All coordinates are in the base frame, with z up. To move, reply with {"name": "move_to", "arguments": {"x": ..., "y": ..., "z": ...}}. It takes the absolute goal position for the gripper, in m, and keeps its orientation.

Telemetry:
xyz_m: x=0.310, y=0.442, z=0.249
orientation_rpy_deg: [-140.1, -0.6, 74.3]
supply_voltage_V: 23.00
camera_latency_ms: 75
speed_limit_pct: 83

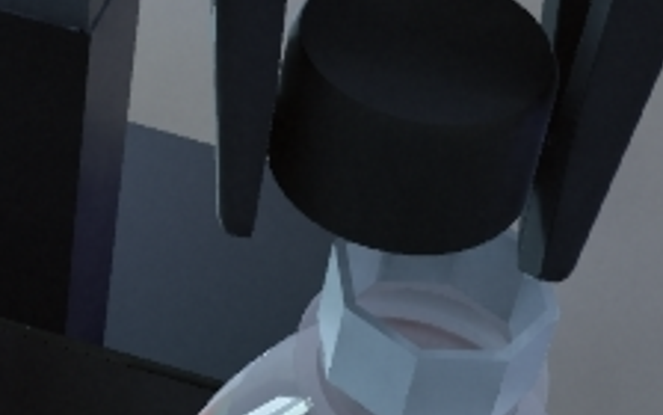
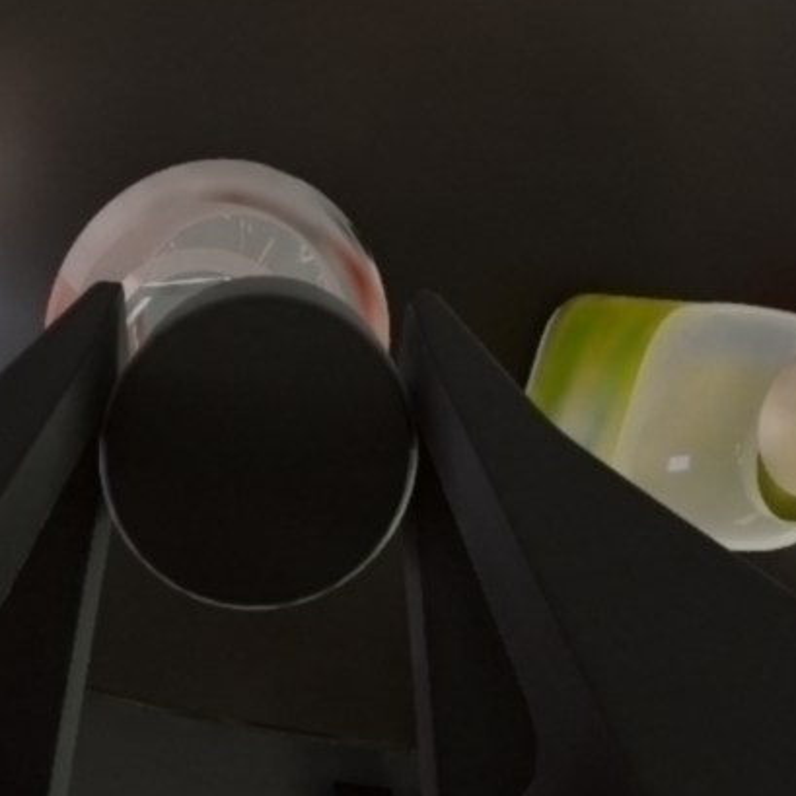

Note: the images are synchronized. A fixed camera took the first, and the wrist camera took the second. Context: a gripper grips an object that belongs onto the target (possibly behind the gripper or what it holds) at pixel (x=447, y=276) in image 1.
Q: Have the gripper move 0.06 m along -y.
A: {"name": "move_to", "arguments": {"x": 0.310, "y": 0.382, "z": 0.249}}
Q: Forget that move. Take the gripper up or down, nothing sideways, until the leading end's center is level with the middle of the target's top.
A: {"name": "move_to", "arguments": {"x": 0.310, "y": 0.442, "z": 0.233}}
